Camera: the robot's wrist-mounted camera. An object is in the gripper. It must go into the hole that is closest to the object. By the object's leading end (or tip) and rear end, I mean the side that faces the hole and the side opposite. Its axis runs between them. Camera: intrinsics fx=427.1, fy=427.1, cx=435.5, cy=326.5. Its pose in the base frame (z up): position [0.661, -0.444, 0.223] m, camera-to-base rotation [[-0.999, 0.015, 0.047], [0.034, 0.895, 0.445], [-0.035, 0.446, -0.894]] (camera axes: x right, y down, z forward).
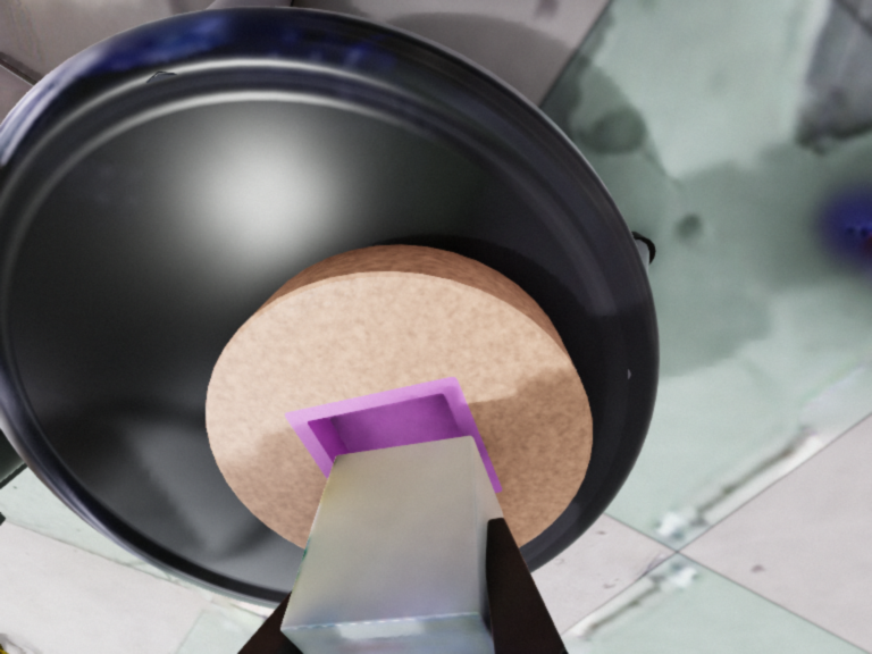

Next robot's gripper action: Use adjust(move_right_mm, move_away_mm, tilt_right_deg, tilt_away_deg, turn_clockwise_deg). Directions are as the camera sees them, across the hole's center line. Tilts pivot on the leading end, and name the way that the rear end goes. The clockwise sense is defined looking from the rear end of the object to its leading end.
adjust(-8.3, 0.4, 0, -4, -2)
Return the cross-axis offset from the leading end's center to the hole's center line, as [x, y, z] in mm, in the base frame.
[8.2, -0.8, 0.0]
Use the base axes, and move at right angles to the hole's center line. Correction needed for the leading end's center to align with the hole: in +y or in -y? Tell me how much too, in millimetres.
-y, 0.8 mm
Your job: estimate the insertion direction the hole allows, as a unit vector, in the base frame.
[0.00, 0.00, -1.00]
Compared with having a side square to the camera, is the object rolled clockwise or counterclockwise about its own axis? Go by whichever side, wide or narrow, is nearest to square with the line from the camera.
counterclockwise
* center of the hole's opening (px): (397, 454)
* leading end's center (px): (422, 485)
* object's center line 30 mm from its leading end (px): (412, 599)
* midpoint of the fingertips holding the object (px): (425, 539)
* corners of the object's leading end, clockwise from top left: (335, 454), (474, 429), (503, 515), (380, 532)
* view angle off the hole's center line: 44 degrees
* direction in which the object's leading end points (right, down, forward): [0.05, -0.50, 0.87]
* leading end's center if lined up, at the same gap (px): (392, 483)
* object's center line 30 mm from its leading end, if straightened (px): (413, 594)
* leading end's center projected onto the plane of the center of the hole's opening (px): (425, 456)
